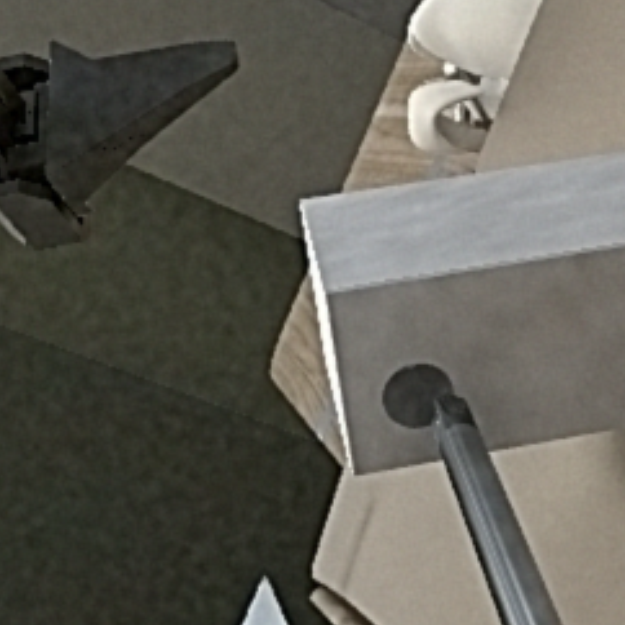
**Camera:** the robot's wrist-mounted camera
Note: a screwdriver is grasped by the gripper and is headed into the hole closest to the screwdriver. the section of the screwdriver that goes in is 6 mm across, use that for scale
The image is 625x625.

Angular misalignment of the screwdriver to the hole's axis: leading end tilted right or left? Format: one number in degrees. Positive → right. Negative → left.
0
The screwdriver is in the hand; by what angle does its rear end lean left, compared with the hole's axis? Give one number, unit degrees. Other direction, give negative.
0
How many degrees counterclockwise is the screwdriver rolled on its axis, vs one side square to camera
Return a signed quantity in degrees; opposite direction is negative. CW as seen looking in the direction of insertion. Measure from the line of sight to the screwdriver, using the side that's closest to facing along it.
-25
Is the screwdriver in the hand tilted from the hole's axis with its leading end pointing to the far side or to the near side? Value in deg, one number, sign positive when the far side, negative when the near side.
0
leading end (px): [442, 397]
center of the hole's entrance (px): [418, 396]
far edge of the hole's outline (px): [429, 425]
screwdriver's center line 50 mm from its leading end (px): [521, 599]
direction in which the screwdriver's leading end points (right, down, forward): [-0.19, -0.44, 0.88]
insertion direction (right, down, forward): [-0.19, -0.44, 0.87]
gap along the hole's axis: 3.0 mm
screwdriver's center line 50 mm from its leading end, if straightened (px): [524, 599]
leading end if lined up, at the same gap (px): [421, 405]
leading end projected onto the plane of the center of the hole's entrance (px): [439, 388]
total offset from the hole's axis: 3.2 mm
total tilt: 0°
